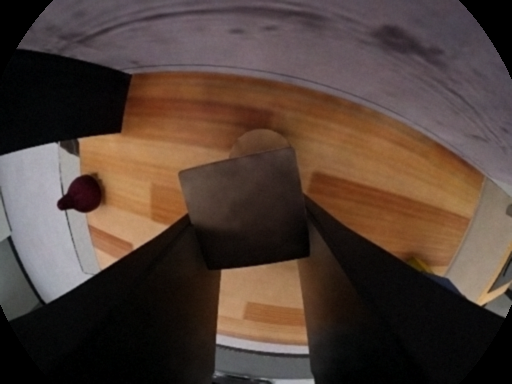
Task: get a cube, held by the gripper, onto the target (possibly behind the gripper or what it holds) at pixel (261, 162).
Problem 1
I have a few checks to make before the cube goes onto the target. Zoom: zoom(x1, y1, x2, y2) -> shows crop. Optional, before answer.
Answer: zoom(130, 70, 340, 280)
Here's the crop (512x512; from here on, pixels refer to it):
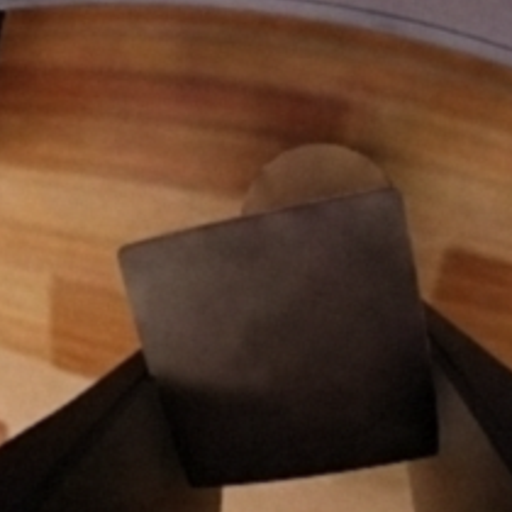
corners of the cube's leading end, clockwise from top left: [157, 235], [386, 185], [421, 404], [214, 437]
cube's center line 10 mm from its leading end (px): [285, 350]
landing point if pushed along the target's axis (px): [307, 269]

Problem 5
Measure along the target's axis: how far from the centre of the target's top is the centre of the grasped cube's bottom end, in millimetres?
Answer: Unclear from nearly end-on: about 21 to 32 mm. A side view would settle it.

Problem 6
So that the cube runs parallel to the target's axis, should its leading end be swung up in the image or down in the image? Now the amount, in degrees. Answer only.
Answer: 5° up

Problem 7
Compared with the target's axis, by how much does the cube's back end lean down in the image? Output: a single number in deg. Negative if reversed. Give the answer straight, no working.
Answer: -5
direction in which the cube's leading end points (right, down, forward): [0.05, -0.23, 0.97]
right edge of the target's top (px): [404, 227]
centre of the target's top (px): [321, 225]

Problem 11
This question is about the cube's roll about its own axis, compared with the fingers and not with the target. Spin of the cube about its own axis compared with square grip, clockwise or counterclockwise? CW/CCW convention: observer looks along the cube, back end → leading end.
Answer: counterclockwise
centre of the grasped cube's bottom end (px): [292, 323]

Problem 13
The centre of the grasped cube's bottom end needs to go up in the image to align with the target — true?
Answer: yes

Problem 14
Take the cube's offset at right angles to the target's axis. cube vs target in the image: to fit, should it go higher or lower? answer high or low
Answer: high
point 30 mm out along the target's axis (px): [310, 267]
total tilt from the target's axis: 5°
